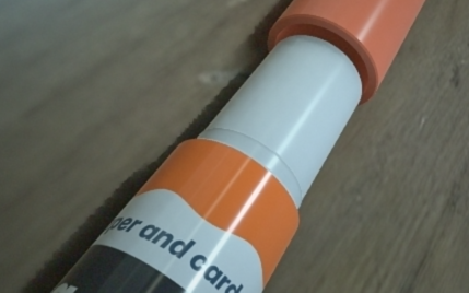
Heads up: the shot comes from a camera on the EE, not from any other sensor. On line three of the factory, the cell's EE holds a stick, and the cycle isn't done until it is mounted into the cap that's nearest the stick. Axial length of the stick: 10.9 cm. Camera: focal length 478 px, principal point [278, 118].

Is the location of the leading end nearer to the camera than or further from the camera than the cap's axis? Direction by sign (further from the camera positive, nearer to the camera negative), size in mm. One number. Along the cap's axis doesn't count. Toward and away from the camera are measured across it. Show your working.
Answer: Leading end at [314, 77], cap at [319, 65]
Gap along the axis ≈ 1.9 mm
Pushed straight in, it lands at [318, 71]
Its miss has a component of 5.1 px further from the camera
Scale that way ≈ 3.03 px/mm
Offset = 5.1 / 3.03 = 1.7 mm
Answer: 1.7
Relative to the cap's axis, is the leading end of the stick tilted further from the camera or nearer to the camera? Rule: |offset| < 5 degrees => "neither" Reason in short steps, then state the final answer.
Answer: If it were straight, the stick would be seen about 53° from end-on
It's seen about 46° from end-on
Its rear end leans 53 - 46 = 7° nearer to the camera, so its leading end points further from the camera
Answer: Further
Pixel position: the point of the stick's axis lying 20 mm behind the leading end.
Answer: [268, 143]
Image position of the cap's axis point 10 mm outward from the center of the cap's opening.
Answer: [297, 99]
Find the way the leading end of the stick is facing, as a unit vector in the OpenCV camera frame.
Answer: [0.46, -0.65, 0.61]
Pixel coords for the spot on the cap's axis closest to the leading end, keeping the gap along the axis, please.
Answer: [315, 71]
